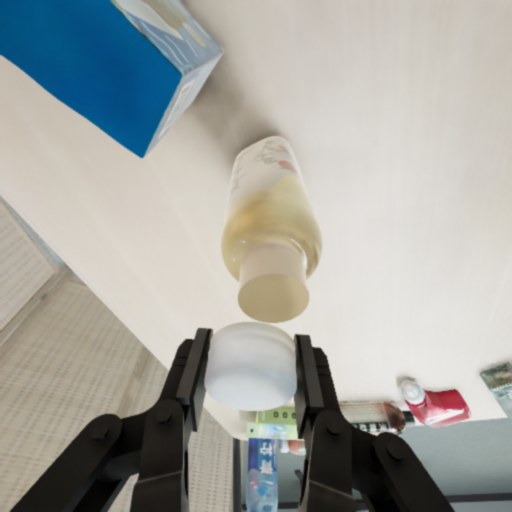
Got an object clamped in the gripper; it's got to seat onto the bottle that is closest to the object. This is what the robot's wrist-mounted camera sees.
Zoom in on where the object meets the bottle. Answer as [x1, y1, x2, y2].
[140, 260, 360, 480]
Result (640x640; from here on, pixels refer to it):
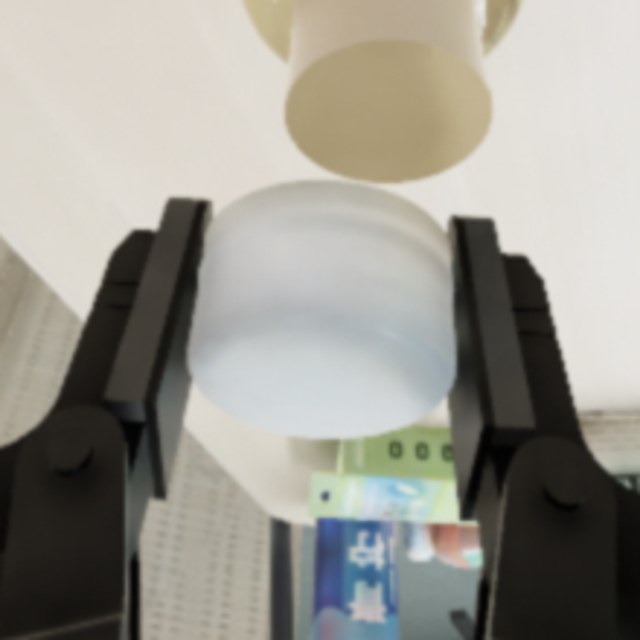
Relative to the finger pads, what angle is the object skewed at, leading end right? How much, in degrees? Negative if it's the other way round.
-1
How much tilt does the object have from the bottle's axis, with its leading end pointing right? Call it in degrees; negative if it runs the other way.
1
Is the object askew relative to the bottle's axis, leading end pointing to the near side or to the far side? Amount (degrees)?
0°
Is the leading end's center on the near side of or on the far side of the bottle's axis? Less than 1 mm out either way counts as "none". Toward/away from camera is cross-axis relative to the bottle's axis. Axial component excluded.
Far side
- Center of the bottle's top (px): (387, 117)
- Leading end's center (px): (327, 256)
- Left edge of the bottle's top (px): (283, 117)
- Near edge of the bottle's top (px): (390, 38)
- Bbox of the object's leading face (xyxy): [202, 178, 451, 321]
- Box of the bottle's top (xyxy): [284, 39, 493, 183]
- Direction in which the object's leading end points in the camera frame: [0.03, -0.62, 0.78]
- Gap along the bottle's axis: 16 mm
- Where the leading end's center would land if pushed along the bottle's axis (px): (329, 176)
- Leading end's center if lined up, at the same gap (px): (391, 197)
